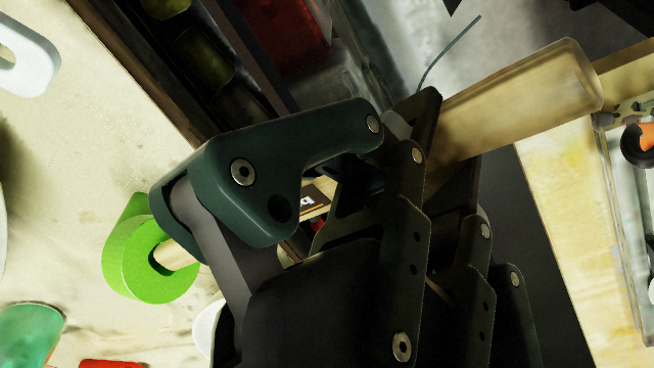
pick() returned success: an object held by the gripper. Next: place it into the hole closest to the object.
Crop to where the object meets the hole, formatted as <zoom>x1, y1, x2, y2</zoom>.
<zoom>90, 180, 200, 290</zoom>
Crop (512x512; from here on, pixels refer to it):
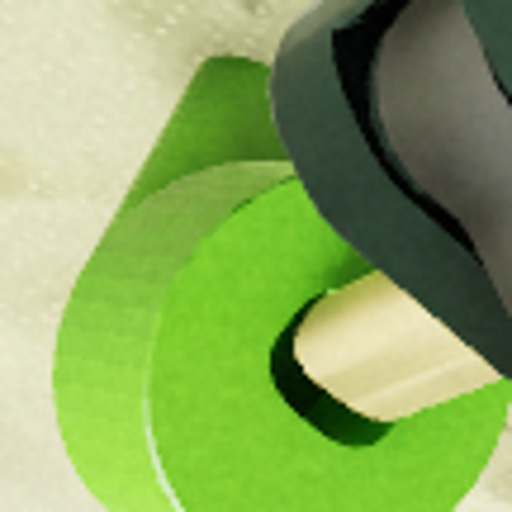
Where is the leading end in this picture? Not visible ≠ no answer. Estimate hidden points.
(364, 356)
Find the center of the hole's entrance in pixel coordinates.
(346, 370)
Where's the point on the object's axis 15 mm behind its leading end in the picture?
(407, 337)
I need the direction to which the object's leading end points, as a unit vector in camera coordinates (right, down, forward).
[-0.67, 0.30, 0.68]
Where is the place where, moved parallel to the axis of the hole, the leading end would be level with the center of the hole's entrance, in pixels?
(344, 354)
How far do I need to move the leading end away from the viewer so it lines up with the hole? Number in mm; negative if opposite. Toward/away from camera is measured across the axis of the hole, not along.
0.9
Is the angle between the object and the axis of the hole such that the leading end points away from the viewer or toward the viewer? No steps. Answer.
Away
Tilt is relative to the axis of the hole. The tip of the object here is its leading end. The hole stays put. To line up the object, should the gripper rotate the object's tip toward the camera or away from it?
Rotate the tip 10° toward the camera.
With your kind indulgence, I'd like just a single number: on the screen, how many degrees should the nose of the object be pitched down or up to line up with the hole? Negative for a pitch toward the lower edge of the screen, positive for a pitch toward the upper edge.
+14°
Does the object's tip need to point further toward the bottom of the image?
No
